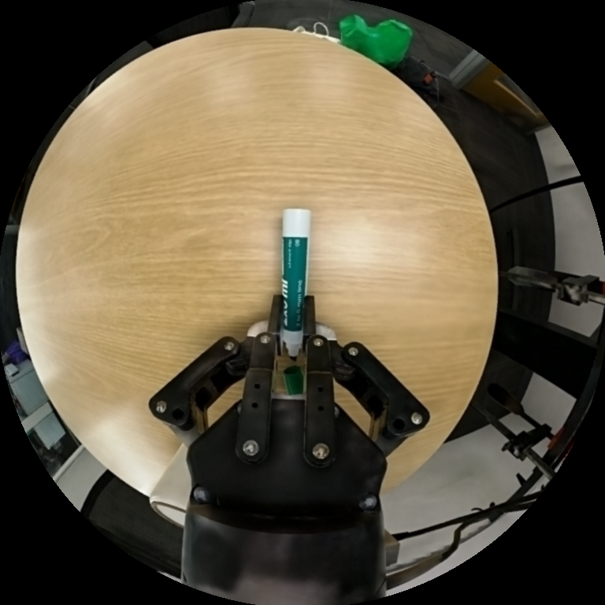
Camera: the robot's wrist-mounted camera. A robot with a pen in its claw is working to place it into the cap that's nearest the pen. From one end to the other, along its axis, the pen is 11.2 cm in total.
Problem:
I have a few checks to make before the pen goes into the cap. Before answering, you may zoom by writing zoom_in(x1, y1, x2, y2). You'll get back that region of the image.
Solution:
zoom_in(250, 310, 350, 410)
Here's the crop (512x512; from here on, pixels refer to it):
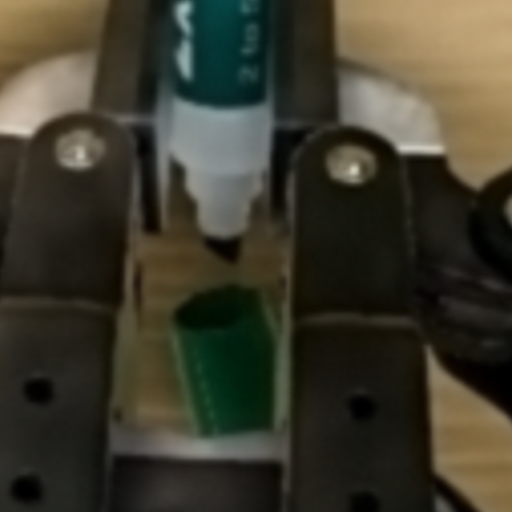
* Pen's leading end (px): x=228, y=258
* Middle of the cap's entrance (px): x=216, y=308
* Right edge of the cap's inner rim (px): x=257, y=296
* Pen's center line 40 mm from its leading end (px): x=233, y=19
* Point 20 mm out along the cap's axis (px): x=185, y=197
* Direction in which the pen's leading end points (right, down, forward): [-0.04, 0.95, 0.32]
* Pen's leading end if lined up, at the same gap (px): x=203, y=263
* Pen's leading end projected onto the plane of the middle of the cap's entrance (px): x=240, y=302
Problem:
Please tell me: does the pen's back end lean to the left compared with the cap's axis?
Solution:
No
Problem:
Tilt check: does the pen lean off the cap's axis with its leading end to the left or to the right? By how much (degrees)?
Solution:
Left, 13°
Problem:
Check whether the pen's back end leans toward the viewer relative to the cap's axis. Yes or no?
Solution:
Yes
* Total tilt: 16°
